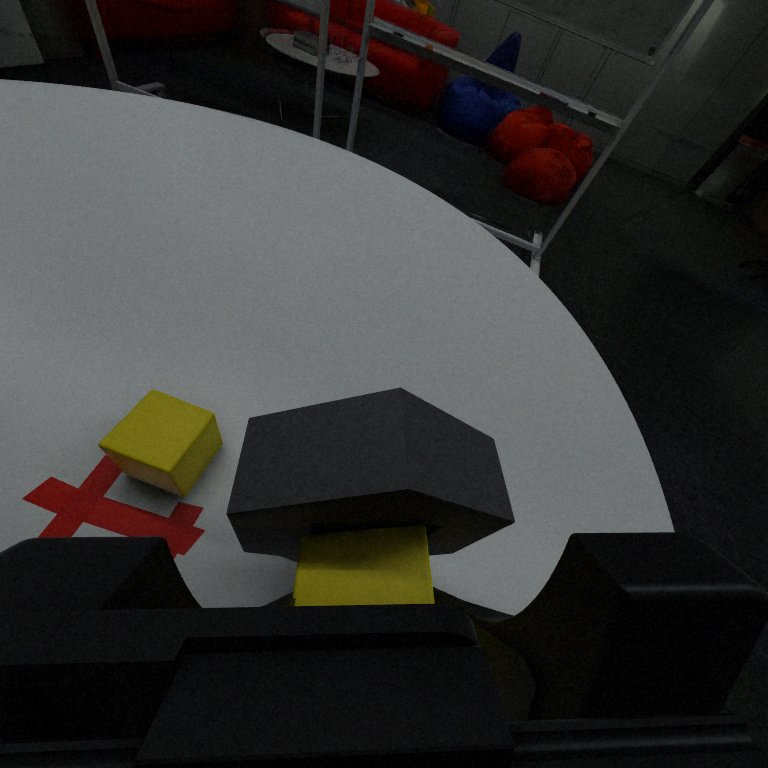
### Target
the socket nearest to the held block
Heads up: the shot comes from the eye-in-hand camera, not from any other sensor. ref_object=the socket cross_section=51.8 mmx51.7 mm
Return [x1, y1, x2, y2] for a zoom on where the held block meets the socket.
[290, 440, 530, 680]
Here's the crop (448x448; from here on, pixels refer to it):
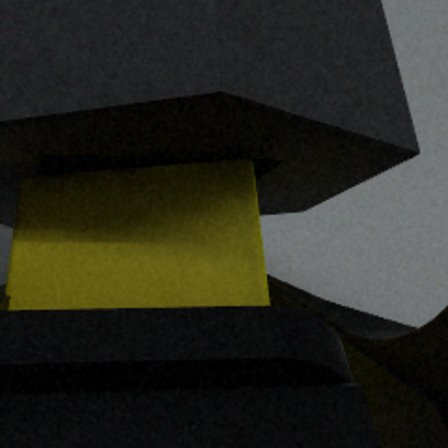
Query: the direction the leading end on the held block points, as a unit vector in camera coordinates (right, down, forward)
[-0.04, -0.71, 0.70]
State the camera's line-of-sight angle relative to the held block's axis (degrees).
72°
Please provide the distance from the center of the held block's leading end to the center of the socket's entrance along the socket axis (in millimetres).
4 mm
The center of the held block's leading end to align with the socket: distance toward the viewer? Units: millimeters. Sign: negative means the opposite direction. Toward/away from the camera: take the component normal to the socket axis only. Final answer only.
+1
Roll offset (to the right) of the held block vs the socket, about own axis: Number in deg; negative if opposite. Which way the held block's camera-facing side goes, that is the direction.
-18
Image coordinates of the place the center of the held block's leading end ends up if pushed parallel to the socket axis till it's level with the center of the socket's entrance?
[148, 185]
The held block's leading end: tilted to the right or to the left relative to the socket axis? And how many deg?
0°
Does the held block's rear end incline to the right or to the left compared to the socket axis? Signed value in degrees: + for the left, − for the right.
0
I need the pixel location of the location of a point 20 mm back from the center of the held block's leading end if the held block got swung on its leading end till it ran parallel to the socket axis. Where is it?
[149, 305]
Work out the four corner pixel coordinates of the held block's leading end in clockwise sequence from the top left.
[18, 172], [252, 155], [251, 230], [66, 243]
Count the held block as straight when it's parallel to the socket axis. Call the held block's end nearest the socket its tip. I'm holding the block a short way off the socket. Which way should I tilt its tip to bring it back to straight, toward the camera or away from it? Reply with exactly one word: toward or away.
toward
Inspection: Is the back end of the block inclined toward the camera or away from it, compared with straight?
The back end is inclined 8° toward the camera.
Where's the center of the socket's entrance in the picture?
[144, 185]
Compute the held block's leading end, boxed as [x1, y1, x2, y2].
[18, 155, 252, 243]
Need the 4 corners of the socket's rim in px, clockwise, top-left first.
[42, 154], [285, 160], [217, 207], [28, 206]
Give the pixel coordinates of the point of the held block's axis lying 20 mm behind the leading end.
[149, 303]
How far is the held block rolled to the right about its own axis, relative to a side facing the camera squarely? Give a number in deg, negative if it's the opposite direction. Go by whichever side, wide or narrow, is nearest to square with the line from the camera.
-6
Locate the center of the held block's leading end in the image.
[148, 204]
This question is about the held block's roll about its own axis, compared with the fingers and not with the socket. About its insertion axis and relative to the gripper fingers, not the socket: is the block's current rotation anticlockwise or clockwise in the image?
anticlockwise
